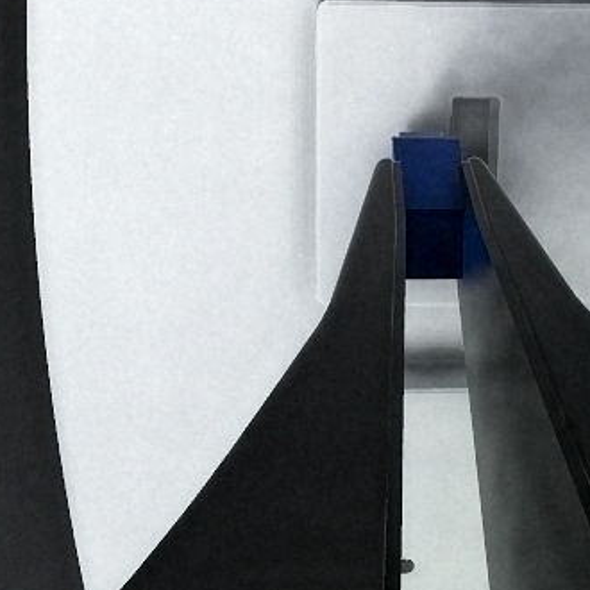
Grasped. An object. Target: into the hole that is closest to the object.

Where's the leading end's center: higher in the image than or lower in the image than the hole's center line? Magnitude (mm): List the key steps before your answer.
Leading end at (419, 188), hole at (474, 158)
Gap along the axis ≈ 1.6 mm
Pushed straight in, it lands at (418, 185)
Its miss has a component of 26.2 px toward the bottom of the picture
Scale that way ≈ 6.17 px/mm
Offset = 26.2 / 6.17 = 4.2 mm
Final answer: 4.2 mm lower

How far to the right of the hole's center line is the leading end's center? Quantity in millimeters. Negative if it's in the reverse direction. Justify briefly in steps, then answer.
Leading end at (419, 188), hole at (474, 158)
Gap along the axis ≈ 1.6 mm
Pushed straight in, it lands at (418, 185)
Its miss has a component of 55.5 px left
Scale that way ≈ 6.39 px/mm
Offset = 55.5 / 6.39 = 8.7 mm
Final answer: -8.7

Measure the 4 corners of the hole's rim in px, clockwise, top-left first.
(451, 96), (500, 97), (495, 217), (448, 218)

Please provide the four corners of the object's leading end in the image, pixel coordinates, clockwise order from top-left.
(399, 131), (441, 132), (438, 242), (396, 242)

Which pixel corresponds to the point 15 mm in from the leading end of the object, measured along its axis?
(426, 218)

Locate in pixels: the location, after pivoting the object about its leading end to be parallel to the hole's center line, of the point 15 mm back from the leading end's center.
(425, 216)

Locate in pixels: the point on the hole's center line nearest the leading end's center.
(475, 160)

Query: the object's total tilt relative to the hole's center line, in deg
1
